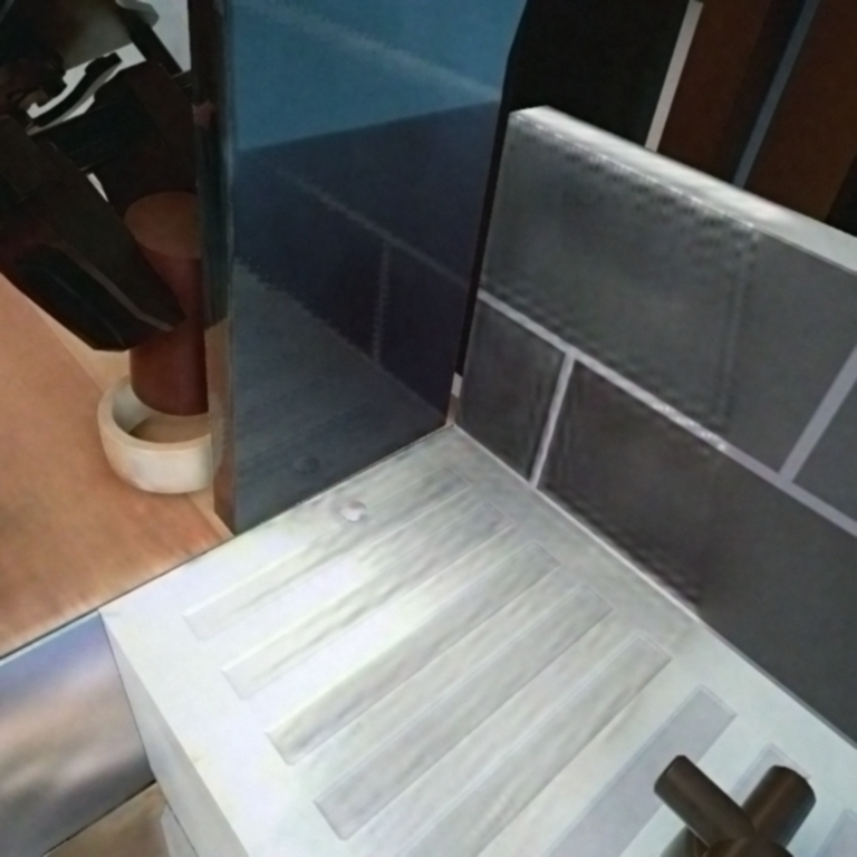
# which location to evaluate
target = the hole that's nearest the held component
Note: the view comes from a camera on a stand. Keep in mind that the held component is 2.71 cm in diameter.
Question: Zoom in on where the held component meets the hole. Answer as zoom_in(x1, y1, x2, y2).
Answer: zoom_in(0, 60, 440, 500)
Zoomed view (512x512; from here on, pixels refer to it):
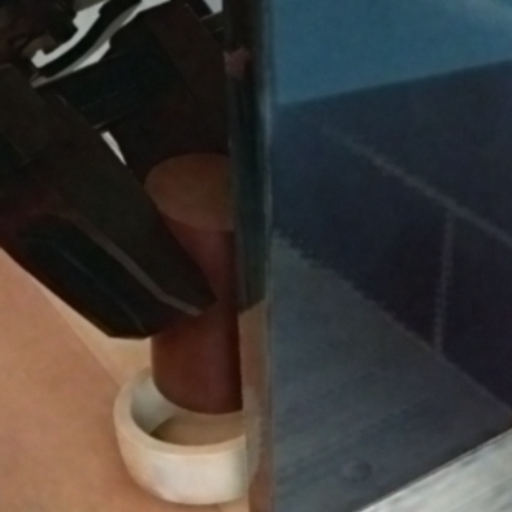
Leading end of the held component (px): (212, 374)

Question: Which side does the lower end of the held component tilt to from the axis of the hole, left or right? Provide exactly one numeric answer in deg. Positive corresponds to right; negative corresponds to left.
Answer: -7
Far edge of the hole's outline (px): (198, 358)
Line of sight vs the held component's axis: 46°
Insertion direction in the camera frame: [-0.11, 0.75, 0.65]
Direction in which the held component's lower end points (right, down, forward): [-0.27, 0.67, 0.69]
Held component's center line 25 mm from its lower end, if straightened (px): (199, 283)
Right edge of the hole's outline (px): (273, 390)

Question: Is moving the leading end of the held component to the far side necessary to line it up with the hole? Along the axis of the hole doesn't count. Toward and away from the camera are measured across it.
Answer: No

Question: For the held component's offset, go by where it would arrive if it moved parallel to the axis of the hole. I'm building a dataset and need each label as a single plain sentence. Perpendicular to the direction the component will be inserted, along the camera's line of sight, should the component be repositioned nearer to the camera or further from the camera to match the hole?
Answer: It should be repositioned nearer to the camera.

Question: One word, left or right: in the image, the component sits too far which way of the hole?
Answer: right
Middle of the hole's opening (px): (203, 399)
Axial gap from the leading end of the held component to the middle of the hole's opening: 5.9 mm

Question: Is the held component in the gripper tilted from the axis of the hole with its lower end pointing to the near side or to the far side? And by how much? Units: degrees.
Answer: Far side, 8°

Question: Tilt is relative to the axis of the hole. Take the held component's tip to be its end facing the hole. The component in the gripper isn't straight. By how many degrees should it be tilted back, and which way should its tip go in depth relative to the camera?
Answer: 8°, tip toward the camera
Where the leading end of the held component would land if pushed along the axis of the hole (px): (215, 393)
